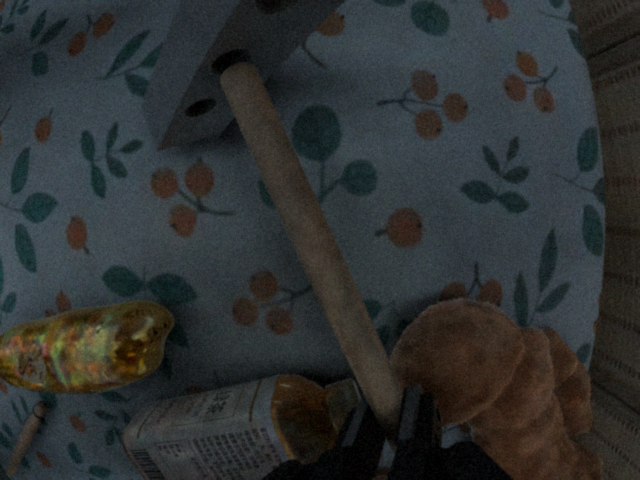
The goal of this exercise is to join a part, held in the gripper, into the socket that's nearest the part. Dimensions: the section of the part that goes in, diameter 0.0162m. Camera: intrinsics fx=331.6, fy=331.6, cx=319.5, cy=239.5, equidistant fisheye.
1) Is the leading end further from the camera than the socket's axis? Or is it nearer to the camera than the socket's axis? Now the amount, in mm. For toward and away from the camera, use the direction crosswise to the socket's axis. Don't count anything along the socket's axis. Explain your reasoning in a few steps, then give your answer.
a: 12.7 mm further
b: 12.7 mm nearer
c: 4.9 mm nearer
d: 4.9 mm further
Leading end at [234, 68], socket at [231, 61]
Gap along the axis ≈ 1.1 mm
Pushed straight in, it lands at [233, 66]
Its miss has a component of 5.3 px further from the camera
Scale that way ≈ 1.08 px/mm
Offset = 5.3 / 1.08 = 4.9 mm
So: d

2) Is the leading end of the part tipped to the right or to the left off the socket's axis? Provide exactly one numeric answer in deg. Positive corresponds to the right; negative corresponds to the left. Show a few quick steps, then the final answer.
Leading end at [234, 68]
50 mm back along its center line: [281, 170]
If it were straight, that would be at [280, 171]
The difference has a component of 1.2 px to the right
At about 2.53 px/mm, that's 1.2 / 2.53 = 0.5 mm
Its rear end leans asin(0.5 / 50) = 1° that way, so its leading end points to the left
So: -1

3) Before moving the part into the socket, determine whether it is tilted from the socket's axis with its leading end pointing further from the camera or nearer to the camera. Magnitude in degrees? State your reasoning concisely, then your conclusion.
If it were straight, the part would be seen about 62° from end-on
It's seen about 61° from end-on
Its rear end leans 62 - 61 = 1° nearer to the camera, so its leading end points further from the camera
So: 1° further

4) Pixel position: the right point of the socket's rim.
[251, 53]

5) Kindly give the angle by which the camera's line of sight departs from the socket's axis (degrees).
61

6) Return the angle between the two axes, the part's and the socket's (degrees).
1
